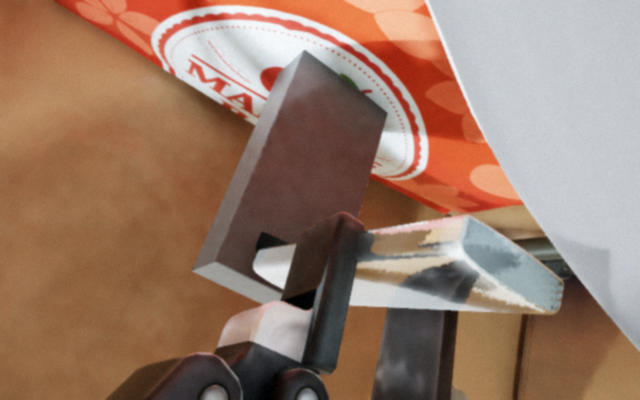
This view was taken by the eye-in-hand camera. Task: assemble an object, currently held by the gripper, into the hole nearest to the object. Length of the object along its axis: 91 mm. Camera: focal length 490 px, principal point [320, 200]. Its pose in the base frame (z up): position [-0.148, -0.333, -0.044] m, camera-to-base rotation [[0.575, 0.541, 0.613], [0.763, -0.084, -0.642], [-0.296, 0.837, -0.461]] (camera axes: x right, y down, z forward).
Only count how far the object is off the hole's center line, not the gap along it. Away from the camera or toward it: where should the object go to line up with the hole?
Away from it

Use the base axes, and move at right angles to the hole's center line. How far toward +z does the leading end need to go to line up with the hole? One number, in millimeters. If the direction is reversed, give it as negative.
-11.8

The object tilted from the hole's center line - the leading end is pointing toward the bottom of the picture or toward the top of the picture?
Up

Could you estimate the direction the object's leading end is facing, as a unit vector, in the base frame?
[0.30, -0.95, -0.10]

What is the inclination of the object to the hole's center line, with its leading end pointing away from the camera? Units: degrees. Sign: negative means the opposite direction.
+3.5

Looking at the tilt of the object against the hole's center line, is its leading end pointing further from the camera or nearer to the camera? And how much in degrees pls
3.5 degrees further

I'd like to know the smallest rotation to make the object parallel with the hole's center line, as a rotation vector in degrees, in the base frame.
[-6, -2, 0]

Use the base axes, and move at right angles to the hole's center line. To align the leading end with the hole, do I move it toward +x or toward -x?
+x
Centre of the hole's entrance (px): [291, 259]
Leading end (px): [291, 277]
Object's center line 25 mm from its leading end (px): [329, 276]
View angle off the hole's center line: 31.5 degrees
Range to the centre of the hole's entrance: 19.1 cm
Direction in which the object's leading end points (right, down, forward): [-0.52, 0.15, 0.84]

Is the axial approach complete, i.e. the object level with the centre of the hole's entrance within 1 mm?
No
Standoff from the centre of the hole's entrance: 14.5 mm
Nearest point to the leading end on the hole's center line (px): [311, 253]
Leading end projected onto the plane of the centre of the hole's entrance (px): [271, 282]
